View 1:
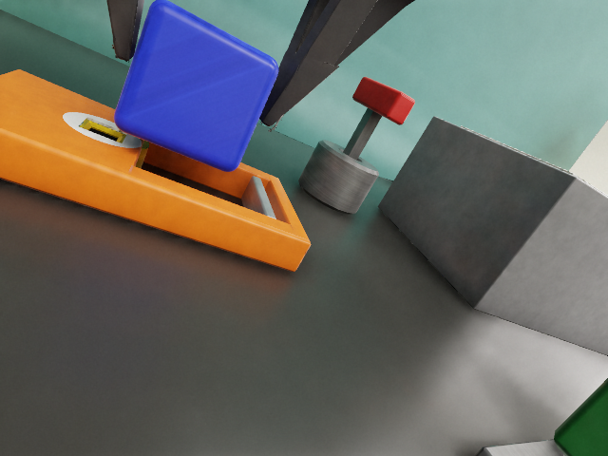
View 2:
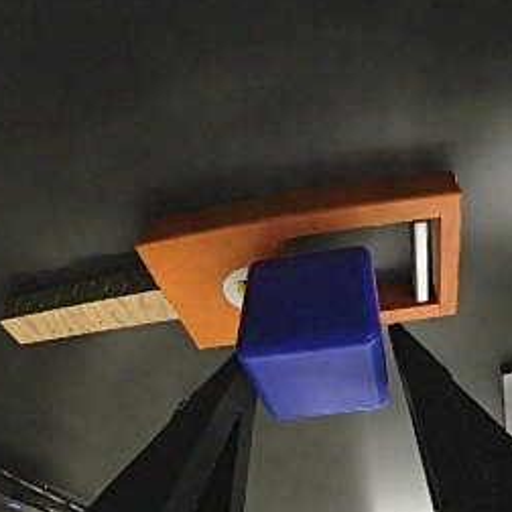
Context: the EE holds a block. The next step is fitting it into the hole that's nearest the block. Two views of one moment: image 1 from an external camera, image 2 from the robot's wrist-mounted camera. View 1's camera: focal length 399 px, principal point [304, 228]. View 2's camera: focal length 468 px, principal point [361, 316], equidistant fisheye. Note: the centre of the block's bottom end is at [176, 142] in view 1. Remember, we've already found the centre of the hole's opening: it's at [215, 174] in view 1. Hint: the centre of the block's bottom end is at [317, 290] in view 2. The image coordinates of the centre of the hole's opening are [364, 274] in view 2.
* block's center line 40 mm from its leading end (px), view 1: [218, 33]
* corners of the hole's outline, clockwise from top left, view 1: [147, 129], [270, 179], [289, 224], [132, 165]
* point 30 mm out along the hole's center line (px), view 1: [247, 101]
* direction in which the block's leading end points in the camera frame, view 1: [-0.43, 0.86, 0.26]
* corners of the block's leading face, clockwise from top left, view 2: [249, 258], [366, 240], [378, 318], [277, 331]
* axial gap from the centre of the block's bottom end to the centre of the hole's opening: 5.3 mm
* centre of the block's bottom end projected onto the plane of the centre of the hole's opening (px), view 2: [317, 279]
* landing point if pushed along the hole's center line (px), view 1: [171, 155]

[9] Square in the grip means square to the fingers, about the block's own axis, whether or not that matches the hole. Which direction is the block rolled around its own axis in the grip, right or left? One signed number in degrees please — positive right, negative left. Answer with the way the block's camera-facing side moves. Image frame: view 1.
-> -1

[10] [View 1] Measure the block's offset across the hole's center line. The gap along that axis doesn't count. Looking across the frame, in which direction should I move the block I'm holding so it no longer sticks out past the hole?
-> To the right.

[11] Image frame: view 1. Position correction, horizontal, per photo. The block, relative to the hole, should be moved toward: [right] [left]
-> Right

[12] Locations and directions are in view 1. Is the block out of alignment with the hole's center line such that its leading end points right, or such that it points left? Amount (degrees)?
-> right, 1°

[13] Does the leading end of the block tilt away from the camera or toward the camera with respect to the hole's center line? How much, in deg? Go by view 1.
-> toward, 4°

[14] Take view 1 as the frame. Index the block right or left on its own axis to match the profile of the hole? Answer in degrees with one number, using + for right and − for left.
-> 0

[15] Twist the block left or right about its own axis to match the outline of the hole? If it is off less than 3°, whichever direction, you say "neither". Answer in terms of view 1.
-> neither

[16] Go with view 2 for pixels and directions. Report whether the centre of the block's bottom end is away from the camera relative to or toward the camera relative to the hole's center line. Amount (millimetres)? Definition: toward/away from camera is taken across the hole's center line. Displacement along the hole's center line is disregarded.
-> away, 0.6 mm
